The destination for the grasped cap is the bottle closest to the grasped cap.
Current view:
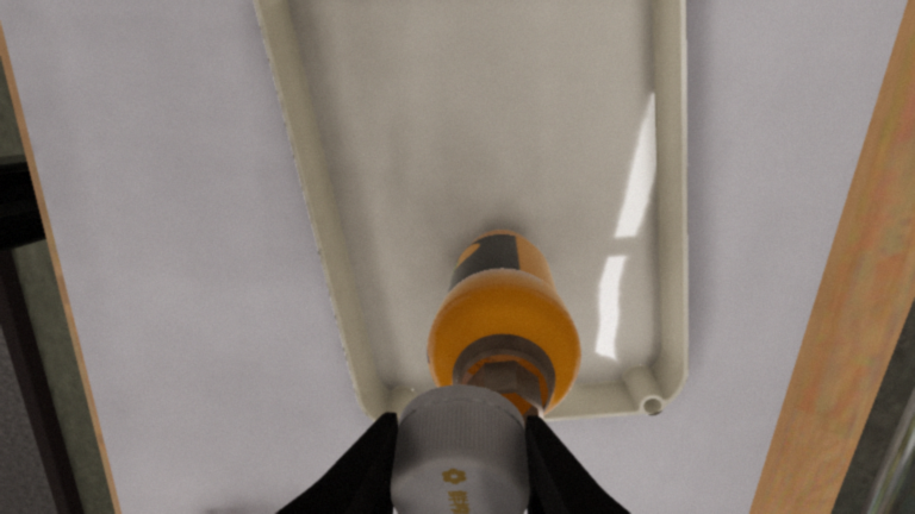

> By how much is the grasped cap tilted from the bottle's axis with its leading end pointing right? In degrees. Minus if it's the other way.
-3
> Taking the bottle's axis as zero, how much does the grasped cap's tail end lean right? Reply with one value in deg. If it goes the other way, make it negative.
3
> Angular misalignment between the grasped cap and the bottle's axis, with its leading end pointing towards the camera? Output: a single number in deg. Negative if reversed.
13
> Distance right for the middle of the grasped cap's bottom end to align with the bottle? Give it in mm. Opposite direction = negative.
11.7
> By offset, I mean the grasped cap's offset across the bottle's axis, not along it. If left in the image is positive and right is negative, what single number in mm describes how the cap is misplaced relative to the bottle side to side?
+11.7 mm
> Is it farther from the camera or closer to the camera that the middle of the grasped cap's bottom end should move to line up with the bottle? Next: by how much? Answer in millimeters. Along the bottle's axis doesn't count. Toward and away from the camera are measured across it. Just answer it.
Farther, 16.5 mm
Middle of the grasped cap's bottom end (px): (461,428)
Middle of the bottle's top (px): (504,423)
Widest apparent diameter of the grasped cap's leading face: 126 px
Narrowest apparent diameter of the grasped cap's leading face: 83 px
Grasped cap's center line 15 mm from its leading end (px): (460,485)
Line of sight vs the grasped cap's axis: 52°
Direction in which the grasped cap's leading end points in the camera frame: [0.03, -0.52, 0.86]
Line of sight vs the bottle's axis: 38°
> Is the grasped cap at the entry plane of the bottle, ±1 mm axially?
No
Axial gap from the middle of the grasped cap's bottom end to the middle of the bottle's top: 24.0 mm
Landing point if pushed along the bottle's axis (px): (467,374)
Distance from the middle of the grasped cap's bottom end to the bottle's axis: 20.2 mm
